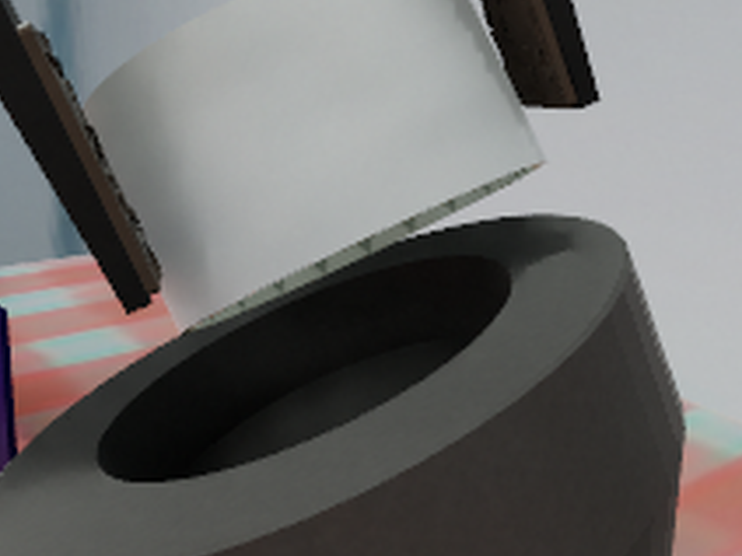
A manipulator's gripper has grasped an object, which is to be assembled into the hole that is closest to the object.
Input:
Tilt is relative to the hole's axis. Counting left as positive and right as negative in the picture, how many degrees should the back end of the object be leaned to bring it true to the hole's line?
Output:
-2°
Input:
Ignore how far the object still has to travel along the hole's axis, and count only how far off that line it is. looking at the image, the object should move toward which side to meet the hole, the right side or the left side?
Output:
the left side
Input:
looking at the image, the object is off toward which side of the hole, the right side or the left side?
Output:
the right side
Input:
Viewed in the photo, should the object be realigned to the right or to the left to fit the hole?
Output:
Left
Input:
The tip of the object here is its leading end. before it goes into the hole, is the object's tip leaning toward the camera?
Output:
yes
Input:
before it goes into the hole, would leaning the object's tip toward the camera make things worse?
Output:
yes
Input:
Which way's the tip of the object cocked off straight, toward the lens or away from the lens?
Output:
Toward
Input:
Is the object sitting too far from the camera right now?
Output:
Yes
